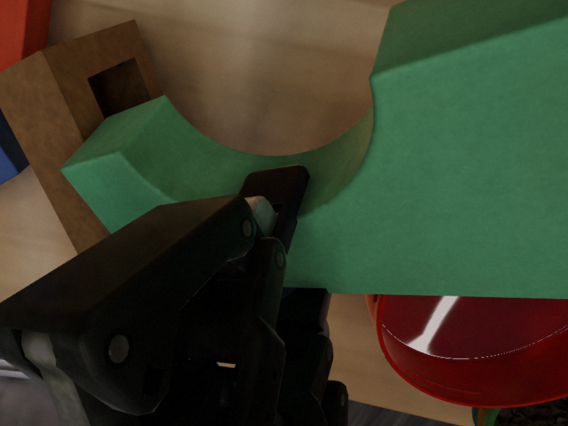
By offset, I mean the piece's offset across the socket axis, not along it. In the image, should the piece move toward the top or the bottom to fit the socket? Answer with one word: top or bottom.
top

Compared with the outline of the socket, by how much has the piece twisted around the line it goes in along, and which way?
Anticlockwise, 13°.

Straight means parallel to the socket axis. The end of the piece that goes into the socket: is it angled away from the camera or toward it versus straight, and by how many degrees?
Away from the camera, 4°

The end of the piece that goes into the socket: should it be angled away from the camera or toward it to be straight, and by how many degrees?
Toward the camera, 4°

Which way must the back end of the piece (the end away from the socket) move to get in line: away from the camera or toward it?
Away from the camera

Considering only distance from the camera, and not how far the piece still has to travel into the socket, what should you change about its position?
Move it farther from the camera

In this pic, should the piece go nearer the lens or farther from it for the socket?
Farther

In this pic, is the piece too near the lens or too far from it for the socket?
Too near
